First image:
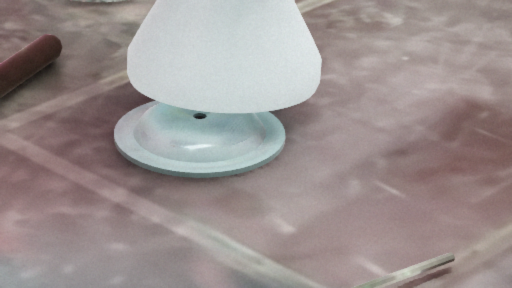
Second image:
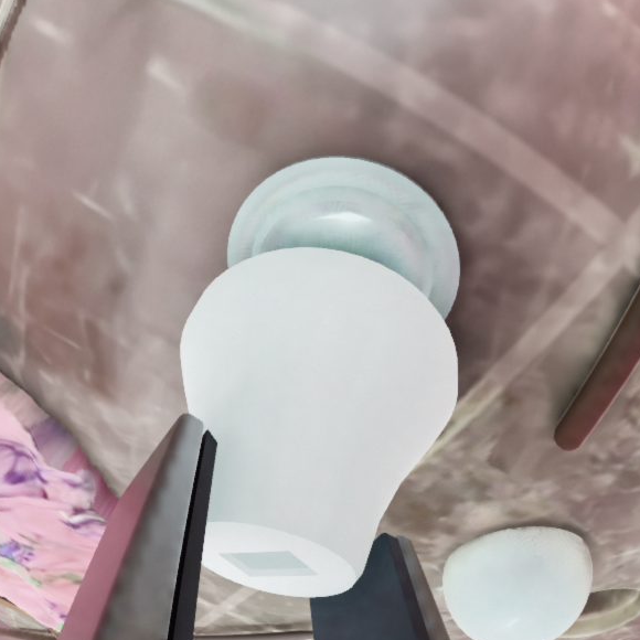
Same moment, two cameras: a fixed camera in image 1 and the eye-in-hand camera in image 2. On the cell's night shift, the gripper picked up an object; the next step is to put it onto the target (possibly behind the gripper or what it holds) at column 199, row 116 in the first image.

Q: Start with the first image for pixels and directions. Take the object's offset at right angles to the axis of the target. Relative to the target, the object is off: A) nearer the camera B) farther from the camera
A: B
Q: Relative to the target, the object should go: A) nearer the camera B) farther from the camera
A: A
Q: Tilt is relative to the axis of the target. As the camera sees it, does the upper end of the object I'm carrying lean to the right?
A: Yes
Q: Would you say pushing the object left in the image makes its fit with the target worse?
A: No
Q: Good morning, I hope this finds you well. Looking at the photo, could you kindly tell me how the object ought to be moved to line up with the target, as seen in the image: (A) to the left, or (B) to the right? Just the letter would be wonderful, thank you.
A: A
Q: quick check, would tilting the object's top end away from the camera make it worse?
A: yes
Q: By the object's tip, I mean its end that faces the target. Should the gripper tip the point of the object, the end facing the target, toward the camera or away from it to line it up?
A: Away from it
